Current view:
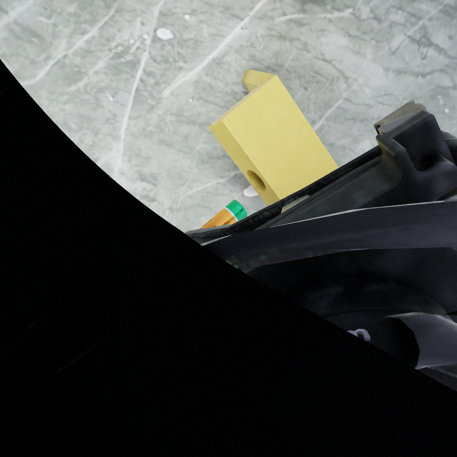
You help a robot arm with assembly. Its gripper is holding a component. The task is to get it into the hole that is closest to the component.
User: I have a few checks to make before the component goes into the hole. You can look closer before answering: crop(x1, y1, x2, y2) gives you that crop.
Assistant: crop(210, 140, 310, 240)
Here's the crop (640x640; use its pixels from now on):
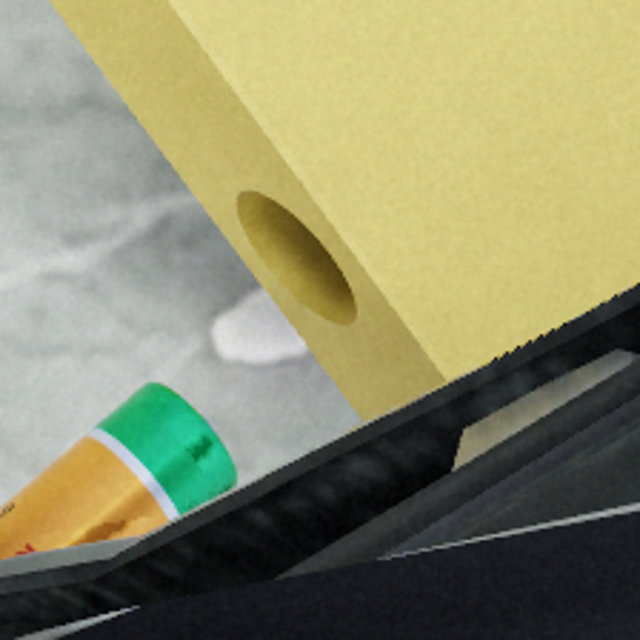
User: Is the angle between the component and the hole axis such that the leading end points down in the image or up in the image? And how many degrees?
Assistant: down, 0.8°
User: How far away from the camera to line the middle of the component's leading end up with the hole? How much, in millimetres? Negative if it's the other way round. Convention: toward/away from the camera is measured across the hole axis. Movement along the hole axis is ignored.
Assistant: 8
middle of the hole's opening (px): (295, 258)
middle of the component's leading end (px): (205, 422)
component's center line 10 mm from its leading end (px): (104, 509)
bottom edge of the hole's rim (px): (352, 323)
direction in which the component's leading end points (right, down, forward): [0.74, -0.64, 0.20]
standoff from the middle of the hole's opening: 16 mm
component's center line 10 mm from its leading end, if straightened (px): (106, 510)
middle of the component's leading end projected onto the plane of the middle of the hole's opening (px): (363, 281)
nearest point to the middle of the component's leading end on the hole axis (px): (142, 393)
